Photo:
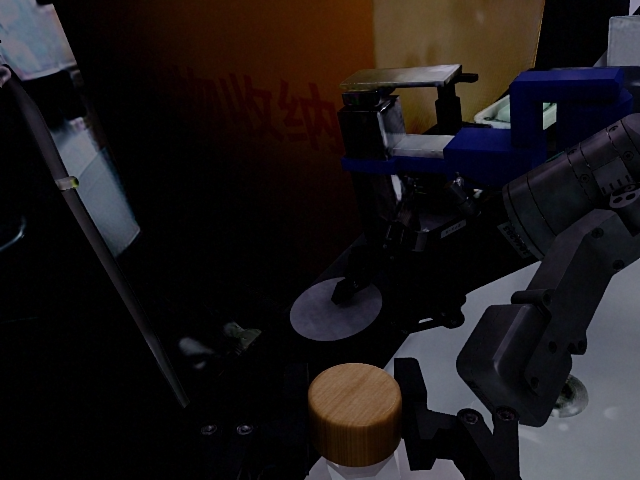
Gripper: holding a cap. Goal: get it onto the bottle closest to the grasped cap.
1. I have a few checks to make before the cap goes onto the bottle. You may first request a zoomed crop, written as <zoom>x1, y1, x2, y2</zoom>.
<zoom>280, 310, 450, 480</zoom>
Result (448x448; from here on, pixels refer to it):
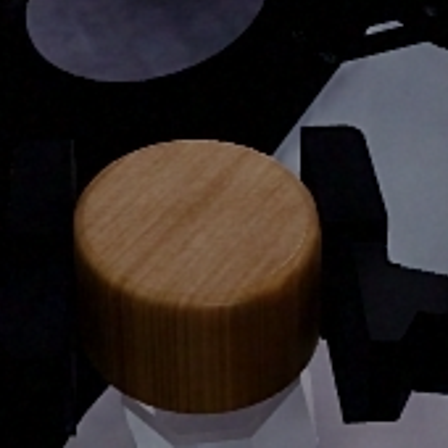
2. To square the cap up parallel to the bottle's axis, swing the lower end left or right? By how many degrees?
right, 12°
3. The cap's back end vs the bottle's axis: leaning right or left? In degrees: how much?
right, 12°
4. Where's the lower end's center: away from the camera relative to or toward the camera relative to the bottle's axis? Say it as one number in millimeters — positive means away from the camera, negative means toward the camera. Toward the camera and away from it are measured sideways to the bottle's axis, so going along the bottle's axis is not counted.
-0.3
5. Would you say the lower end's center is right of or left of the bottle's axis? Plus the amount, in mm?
right, 0.3 mm
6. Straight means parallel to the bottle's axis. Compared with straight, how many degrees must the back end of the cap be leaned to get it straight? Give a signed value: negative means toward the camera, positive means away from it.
-6°
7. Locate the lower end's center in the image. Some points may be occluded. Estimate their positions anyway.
(198, 319)
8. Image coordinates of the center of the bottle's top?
(208, 358)
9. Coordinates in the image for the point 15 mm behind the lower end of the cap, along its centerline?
(195, 223)
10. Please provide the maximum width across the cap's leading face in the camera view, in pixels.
242 px
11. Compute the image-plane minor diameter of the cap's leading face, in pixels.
180 px
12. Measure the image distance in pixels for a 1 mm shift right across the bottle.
7.9
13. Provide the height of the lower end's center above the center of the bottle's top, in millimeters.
8.3 mm
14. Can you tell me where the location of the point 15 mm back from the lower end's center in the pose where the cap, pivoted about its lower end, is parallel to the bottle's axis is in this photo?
(173, 239)
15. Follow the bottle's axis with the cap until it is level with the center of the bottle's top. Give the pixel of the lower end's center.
(211, 359)
